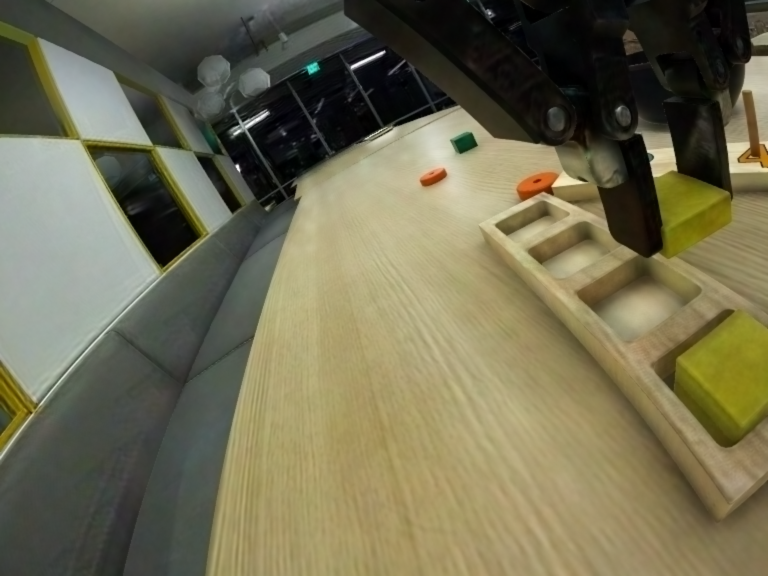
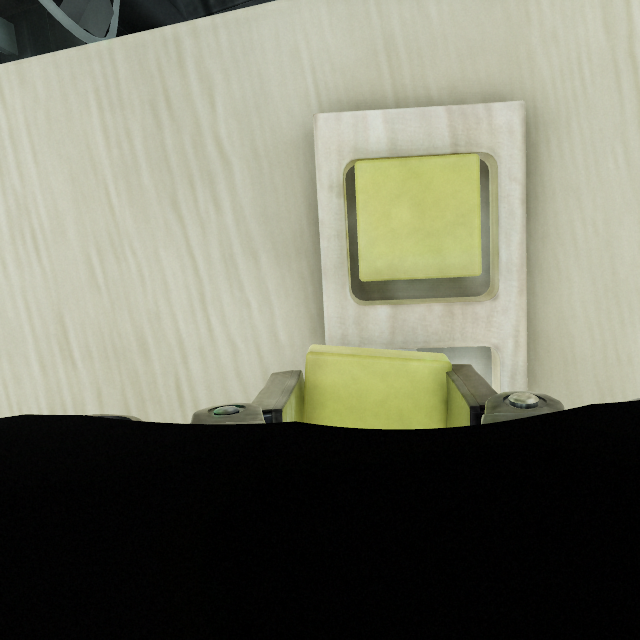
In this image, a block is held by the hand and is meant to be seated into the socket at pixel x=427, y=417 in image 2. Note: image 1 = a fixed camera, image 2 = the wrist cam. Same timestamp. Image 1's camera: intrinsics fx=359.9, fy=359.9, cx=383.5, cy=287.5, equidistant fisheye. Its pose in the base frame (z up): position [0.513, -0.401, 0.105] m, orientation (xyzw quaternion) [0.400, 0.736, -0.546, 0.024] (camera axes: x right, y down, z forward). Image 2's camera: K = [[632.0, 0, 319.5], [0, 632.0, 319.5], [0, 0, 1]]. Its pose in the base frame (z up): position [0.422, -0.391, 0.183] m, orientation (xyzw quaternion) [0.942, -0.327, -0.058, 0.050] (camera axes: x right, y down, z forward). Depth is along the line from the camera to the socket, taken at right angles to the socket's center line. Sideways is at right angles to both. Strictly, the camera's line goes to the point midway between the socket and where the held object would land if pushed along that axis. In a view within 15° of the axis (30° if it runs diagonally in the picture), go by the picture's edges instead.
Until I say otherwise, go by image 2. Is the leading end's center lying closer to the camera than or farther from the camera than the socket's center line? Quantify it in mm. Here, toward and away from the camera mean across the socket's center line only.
closer, 10.7 mm

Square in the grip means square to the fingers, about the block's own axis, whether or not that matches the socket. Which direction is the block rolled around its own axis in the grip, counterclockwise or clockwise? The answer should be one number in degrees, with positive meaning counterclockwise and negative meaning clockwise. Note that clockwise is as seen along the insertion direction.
-7

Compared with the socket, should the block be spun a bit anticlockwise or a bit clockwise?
anticlockwise

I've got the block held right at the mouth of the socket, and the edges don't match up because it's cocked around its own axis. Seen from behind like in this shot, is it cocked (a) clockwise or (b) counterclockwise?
a

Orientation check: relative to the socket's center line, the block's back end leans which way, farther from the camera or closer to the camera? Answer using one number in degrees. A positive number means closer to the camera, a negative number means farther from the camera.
0

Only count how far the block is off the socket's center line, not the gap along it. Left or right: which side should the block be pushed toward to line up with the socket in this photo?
right

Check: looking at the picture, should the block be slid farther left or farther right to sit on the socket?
Farther right
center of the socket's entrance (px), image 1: (638, 291)
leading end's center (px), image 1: (673, 223)
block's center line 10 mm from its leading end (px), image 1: (669, 197)
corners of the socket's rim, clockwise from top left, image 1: (573, 292), (643, 251), (705, 289), (627, 344)
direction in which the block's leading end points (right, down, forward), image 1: [0.48, 0.78, 0.40]
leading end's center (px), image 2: (372, 414)
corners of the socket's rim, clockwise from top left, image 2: (352, 350), (500, 345), (502, 484), (357, 486)
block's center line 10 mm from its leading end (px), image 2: (373, 427)
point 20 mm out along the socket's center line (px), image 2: (435, 441)
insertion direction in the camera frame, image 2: [0.08, -0.13, 0.99]
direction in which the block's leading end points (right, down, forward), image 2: [0.06, -0.14, 0.99]
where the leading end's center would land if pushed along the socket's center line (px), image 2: (372, 388)
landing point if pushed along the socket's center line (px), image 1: (678, 283)
